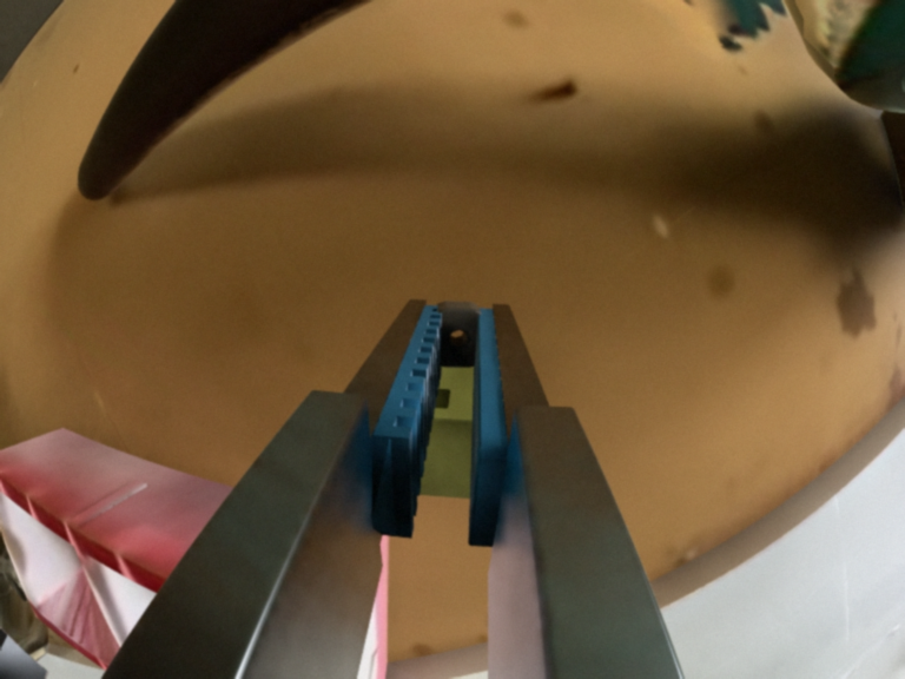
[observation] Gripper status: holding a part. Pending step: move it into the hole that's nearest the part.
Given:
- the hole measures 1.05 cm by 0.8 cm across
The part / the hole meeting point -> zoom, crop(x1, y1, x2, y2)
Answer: crop(350, 280, 560, 490)
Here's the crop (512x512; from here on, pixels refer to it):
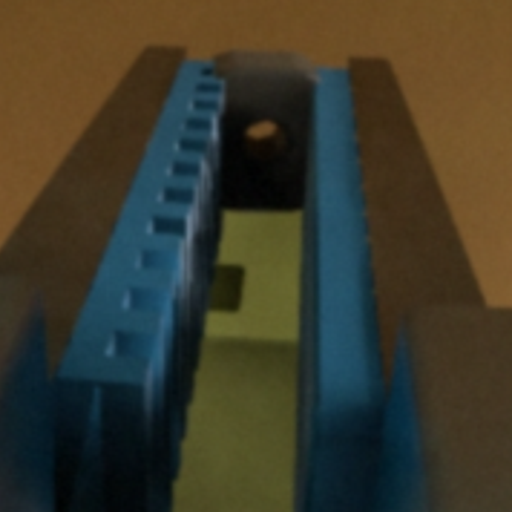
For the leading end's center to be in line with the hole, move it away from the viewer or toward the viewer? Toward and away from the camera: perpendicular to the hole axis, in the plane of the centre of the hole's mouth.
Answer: Away
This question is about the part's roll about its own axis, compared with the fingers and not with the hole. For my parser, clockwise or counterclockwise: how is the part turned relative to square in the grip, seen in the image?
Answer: counterclockwise
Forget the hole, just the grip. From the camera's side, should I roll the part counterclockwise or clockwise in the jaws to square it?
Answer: clockwise
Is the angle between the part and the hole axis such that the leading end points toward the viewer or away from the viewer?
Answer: Toward
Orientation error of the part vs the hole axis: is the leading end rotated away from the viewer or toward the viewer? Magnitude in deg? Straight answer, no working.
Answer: Toward, 9 degrees
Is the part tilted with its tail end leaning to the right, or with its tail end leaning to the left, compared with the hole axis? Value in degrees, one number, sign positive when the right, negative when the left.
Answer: 1
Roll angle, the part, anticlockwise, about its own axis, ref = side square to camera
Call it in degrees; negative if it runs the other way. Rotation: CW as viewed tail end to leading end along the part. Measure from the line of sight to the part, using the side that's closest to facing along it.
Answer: 6
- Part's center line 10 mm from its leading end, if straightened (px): (262, 94)
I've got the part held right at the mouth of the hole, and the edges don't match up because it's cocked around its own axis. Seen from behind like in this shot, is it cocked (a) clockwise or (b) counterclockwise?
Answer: b
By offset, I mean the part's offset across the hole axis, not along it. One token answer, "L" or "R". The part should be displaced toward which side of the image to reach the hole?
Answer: L
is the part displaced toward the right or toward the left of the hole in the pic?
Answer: toward the right
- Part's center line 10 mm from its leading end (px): (264, 87)
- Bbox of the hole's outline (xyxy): [131, 258, 245, 313]
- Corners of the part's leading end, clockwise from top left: (204, 182), (304, 183), (315, 214), (208, 213)
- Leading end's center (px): (258, 198)
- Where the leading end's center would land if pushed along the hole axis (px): (253, 324)
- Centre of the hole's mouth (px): (190, 284)
